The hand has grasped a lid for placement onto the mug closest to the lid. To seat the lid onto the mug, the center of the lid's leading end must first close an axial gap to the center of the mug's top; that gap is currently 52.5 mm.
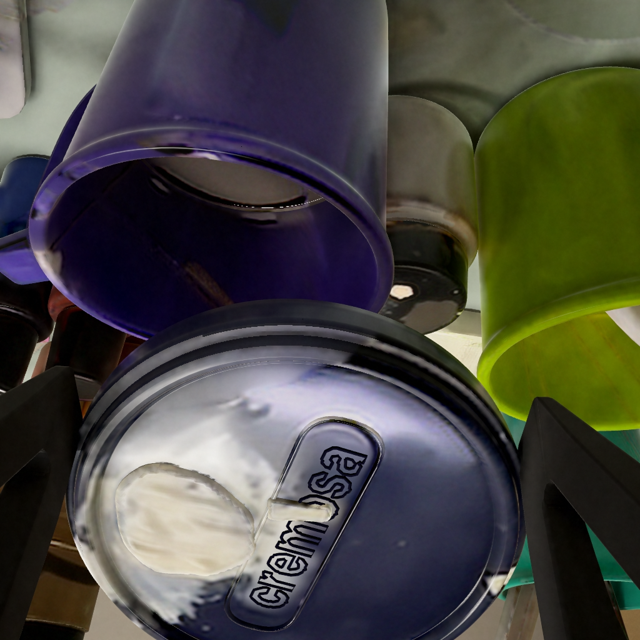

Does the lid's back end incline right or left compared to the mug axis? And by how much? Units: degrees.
Left, 2 degrees

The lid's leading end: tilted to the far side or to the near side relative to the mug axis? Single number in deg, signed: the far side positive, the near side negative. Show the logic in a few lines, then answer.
If it were straight, the lid would be seen about 74° from end-on
It's seen about 42° from end-on
Its back end leans 74 - 42 = 32° to the near side, so its leading end points to the far side
Answer: 32
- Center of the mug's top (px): [215, 277]
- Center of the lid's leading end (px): [298, 498]
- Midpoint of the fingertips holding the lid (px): [303, 408]
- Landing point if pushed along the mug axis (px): [314, 283]
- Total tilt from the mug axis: 32 degrees
